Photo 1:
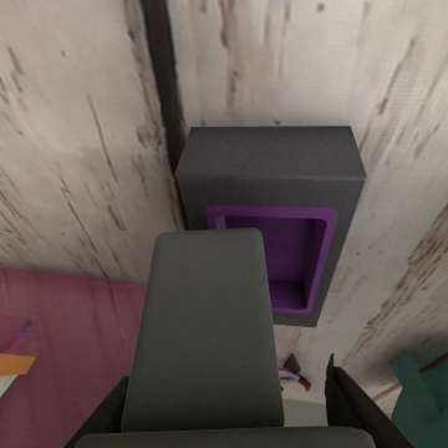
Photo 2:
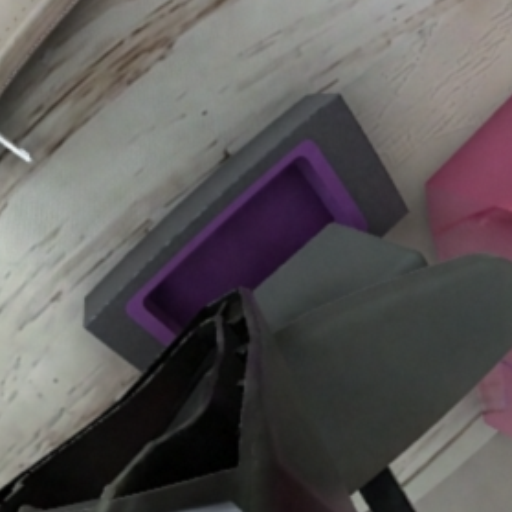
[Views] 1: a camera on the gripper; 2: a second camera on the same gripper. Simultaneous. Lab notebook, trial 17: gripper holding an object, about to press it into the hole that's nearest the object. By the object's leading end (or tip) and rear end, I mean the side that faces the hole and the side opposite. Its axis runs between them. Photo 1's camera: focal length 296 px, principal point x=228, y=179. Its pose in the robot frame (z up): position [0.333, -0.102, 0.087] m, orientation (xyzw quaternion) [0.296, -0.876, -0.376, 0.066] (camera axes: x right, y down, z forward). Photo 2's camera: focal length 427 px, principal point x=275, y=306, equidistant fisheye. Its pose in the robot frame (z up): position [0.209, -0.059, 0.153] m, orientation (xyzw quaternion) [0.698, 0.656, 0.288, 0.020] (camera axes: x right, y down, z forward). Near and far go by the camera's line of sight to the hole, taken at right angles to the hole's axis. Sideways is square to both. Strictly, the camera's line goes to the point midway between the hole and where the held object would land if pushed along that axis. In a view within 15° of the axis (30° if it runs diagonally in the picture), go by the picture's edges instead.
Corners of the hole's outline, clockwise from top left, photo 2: x=138, y=303, x=302, y=151, x=357, y=232, x=213, y=366
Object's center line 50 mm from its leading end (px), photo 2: x=350, y=385
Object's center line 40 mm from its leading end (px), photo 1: x=215, y=397
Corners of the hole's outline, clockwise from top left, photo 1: x=214, y=215, x=328, y=218, x=306, y=310, x=230, y=304
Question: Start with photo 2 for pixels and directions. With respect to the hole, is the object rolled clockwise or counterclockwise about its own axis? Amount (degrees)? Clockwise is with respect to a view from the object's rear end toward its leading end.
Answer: Clockwise, 1.7 deg
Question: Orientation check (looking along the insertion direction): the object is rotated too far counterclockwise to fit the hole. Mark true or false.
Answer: False
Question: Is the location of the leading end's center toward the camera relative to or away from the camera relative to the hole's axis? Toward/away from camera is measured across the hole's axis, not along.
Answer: Away
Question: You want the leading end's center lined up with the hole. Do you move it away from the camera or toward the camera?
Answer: Toward
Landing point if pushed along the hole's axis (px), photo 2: x=278, y=311
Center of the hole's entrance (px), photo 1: x=268, y=271
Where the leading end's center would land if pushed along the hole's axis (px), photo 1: x=218, y=262
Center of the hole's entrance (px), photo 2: x=254, y=264
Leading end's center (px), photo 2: x=286, y=319
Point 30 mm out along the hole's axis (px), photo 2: x=290, y=298
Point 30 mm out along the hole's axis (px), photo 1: x=267, y=348
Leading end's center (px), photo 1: x=216, y=277
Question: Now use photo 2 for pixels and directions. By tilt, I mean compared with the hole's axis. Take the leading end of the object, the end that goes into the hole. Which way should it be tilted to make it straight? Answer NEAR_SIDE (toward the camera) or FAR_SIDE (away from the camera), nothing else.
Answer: NEAR_SIDE
